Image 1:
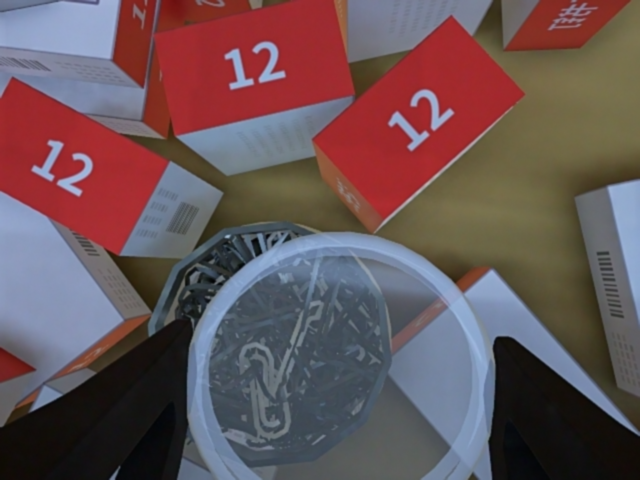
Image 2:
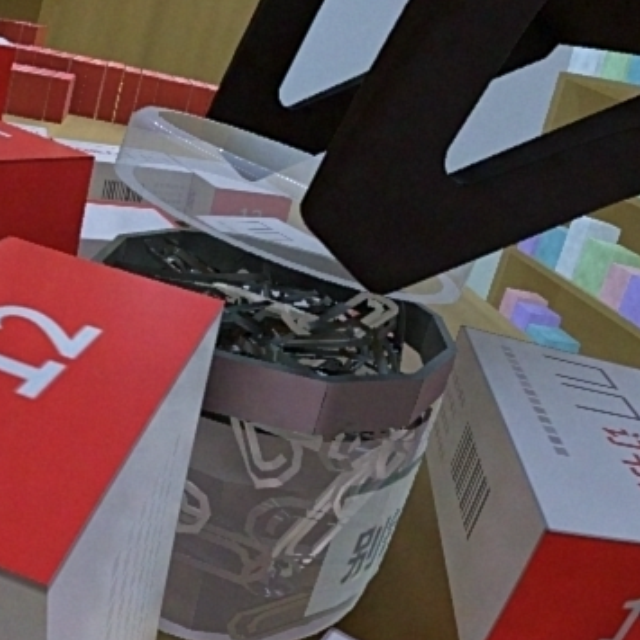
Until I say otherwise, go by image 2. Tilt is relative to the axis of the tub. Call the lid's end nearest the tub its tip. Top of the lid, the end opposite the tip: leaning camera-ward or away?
Away
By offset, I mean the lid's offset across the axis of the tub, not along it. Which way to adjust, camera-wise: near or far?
Near.
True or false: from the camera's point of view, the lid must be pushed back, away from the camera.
False
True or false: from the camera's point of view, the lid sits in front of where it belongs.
False
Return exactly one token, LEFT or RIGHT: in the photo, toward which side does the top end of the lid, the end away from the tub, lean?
RIGHT
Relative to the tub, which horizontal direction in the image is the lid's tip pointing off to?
Left
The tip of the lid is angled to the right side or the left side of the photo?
It is angled to the left side.
